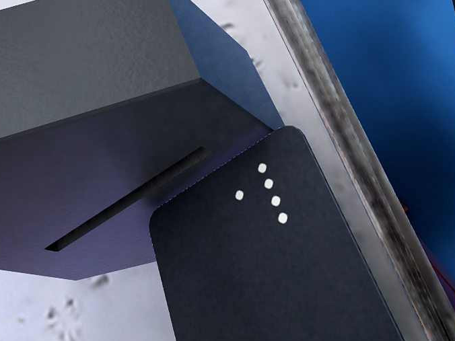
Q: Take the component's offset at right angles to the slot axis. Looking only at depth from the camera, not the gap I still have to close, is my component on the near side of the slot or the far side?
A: It's on the near side.

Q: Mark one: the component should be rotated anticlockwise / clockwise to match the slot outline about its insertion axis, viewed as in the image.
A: clockwise

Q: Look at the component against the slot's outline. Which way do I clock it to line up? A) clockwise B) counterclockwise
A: A

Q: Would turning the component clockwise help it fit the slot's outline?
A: Yes.

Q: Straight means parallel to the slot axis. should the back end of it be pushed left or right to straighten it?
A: right

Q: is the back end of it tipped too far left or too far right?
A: left

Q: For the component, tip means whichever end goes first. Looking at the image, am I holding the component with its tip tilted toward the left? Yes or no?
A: No

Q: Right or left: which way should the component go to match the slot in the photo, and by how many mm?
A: Left, 34.6 mm

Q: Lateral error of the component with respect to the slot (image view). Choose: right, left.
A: Right
